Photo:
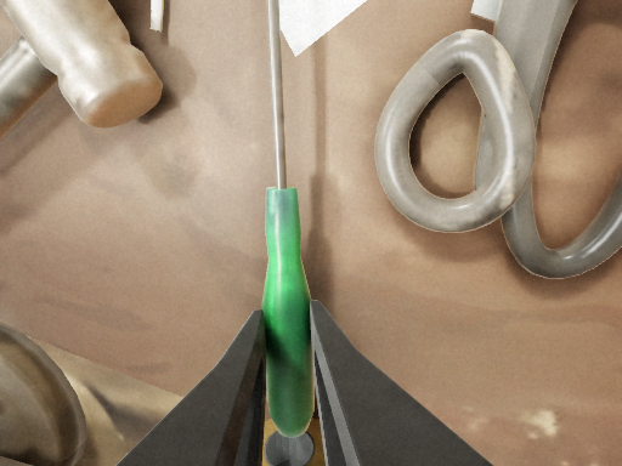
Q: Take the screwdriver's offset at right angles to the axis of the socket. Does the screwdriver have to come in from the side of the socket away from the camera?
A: Yes
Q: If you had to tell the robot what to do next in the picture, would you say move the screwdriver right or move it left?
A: I'd say move it left.
